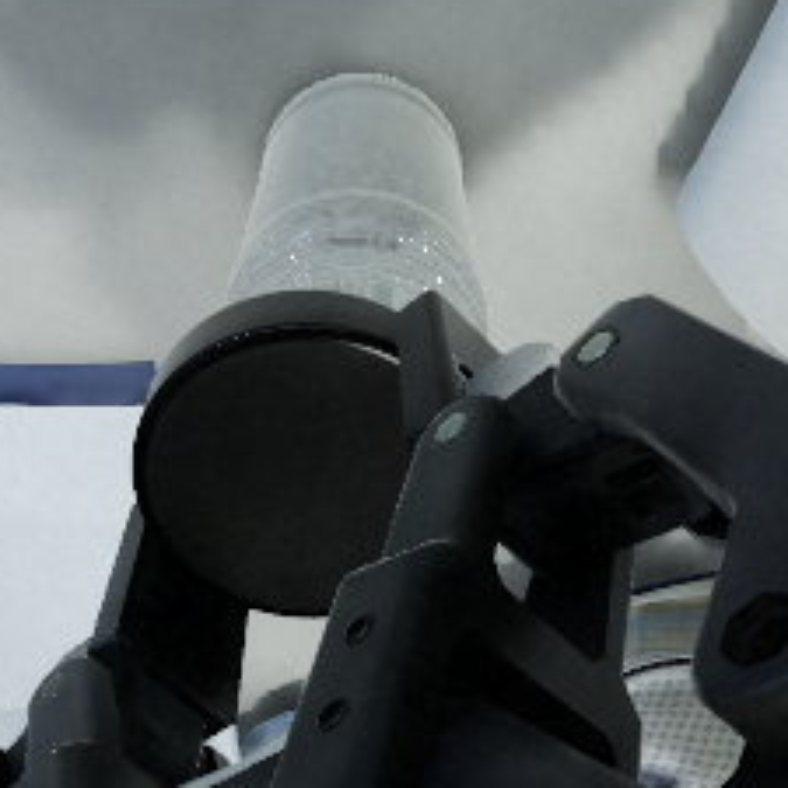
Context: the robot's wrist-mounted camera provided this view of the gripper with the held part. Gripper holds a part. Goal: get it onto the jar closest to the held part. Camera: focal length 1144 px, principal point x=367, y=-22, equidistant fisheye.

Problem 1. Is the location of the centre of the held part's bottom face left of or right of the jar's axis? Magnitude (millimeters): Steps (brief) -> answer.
Leading end at x=310, y=440, jar at x=352, y=380
Gap along the axis ≈ 21.4 mm
Pushed straight on, it lands at x=317, y=367
Its miss has a component of 36.5 px left
Scale that way ≈ 6.06 px/mm
Offset = 36.5 / 6.06 = 6.0 mm
Answer: Left, 6.0 mm

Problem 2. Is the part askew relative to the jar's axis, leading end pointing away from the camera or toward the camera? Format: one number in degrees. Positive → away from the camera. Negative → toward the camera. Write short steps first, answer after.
If it were straight, the part would be seen about 35° from end-on
It's seen about 30° from end-on
Its back end leans 35 - 30 = 5° toward the camera, so its leading end points away from the camera
Answer: 5

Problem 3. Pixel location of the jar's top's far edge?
x=345, y=482

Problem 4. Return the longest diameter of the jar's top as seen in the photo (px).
259 px

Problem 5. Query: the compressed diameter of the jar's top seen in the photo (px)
214 px

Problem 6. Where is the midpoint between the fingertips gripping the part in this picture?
x=321, y=437

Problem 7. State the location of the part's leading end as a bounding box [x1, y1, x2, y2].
[144, 288, 477, 572]

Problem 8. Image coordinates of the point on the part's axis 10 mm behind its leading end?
x=308, y=474

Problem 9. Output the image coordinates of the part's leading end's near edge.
x=319, y=288
